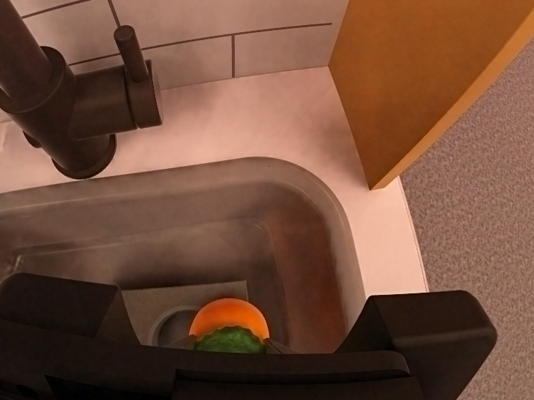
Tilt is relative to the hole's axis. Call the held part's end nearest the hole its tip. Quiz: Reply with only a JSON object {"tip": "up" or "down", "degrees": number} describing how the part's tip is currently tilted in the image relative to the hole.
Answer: {"tip": "up", "degrees": 14.5}
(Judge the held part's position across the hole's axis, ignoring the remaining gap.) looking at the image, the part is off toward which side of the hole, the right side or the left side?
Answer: the right side
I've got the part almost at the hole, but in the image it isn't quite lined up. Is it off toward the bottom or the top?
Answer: top
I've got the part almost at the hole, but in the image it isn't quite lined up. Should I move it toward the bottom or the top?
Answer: bottom
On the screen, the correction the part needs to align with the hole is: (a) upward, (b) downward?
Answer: (b) downward
